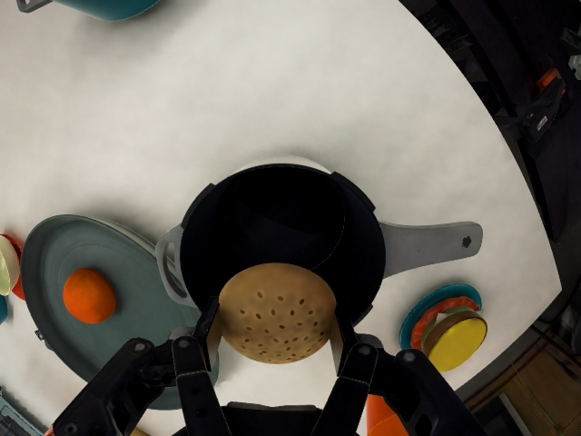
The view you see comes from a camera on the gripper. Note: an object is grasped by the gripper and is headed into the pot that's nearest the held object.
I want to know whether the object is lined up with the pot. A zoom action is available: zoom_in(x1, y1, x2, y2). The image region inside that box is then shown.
zoom_in(160, 50, 520, 410)
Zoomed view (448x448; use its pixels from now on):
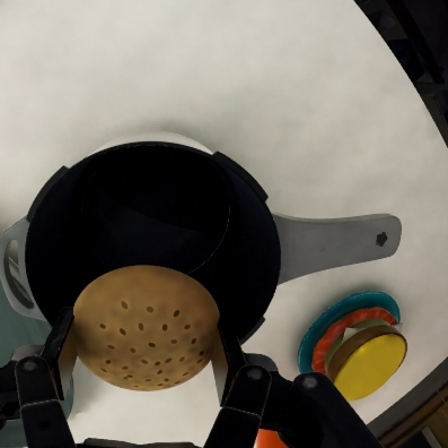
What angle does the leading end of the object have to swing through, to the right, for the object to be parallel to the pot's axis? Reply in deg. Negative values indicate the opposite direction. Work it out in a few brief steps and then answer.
Leading end at (145, 327)
20 mm back along its center line: (142, 359)
If it were straight, that would be at (143, 356)
The difference has a component of 0.8 px to the left
At about 2.48 px/mm, that's 0.8 / 2.48 = 0.3 mm
Its tail end leans asin(0.3 / 20) = 1° that way, so its leading end points to the right
So: -1
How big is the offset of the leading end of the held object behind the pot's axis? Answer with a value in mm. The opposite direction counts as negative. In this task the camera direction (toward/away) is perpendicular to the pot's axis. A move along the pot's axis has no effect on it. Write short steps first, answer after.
Leading end at (145, 327), pot at (152, 275)
Gap along the axis ≈ 4.3 mm
Pushed straight in, it lands at (145, 321)
Its miss has a component of 46.4 px away from the viewer
Scale that way ≈ 1.89 px/mm
Offset = 46.4 / 1.89 = 24.6 mm
So: 24.6
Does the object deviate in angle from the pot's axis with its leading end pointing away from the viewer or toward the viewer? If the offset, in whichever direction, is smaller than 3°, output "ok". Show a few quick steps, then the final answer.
If it were straight, the object would be seen about 37° from end-on
It's seen about 42° from end-on
Its tail end leans 42 - 37 = 5° away from the viewer, so its leading end points toward the viewer
So: Toward
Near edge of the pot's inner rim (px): (160, 145)
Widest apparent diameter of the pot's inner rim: 249 px
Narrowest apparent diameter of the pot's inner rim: 222 px
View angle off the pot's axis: 29°
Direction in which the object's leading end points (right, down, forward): [0.02, -0.38, 0.92]
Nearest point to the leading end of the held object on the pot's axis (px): (151, 280)
